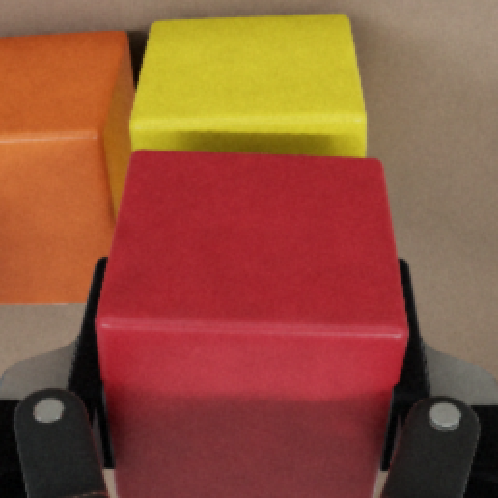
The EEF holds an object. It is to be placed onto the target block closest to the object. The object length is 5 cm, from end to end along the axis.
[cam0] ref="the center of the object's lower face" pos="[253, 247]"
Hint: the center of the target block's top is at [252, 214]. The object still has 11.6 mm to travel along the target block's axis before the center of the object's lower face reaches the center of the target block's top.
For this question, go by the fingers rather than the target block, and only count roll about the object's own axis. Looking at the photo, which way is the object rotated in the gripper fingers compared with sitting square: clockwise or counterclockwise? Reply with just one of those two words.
clockwise

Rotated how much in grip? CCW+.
-1.7°

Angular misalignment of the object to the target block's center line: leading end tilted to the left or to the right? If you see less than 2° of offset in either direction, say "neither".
neither

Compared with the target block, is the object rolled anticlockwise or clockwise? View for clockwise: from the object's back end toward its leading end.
clockwise

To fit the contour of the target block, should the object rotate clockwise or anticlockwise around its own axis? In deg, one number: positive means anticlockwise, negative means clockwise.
4.4

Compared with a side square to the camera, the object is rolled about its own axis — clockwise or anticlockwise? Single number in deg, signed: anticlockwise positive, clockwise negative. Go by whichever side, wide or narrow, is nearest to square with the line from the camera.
-0.6

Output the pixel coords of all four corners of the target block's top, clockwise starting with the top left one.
[127, 123], [367, 115], [361, 294], [153, 299]

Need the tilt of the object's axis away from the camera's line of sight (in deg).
39.6°

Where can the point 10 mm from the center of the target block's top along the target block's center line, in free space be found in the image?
[251, 243]

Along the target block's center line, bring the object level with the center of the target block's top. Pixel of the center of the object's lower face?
[253, 213]
